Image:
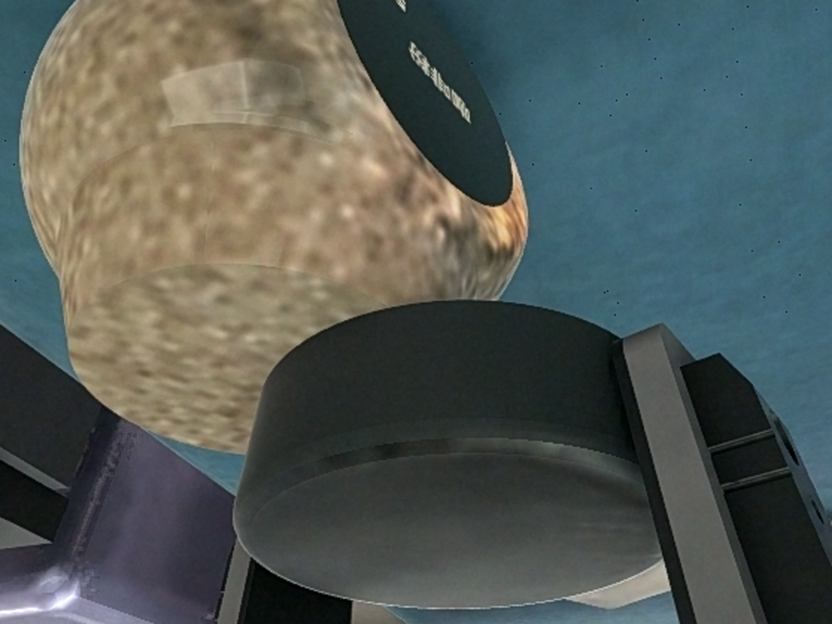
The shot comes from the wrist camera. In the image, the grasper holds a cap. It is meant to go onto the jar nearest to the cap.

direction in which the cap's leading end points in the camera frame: [-0.01, -0.68, 0.73]
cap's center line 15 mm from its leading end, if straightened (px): [465, 517]
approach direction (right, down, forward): [-0.04, -0.70, 0.72]
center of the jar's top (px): [261, 379]
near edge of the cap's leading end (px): [496, 299]
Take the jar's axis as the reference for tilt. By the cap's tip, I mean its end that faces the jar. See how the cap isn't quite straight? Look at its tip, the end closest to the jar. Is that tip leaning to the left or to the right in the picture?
Right
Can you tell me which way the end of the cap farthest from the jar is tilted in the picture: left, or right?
Left
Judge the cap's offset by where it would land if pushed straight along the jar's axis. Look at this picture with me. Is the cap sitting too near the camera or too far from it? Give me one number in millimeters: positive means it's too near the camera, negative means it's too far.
-8.1 mm
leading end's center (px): [460, 423]
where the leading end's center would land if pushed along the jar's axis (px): [459, 411]
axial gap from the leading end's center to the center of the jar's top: 2.2 mm
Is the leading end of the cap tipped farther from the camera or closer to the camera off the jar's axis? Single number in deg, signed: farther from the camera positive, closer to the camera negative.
1
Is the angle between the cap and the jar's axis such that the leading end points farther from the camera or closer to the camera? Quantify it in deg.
farther, 1°
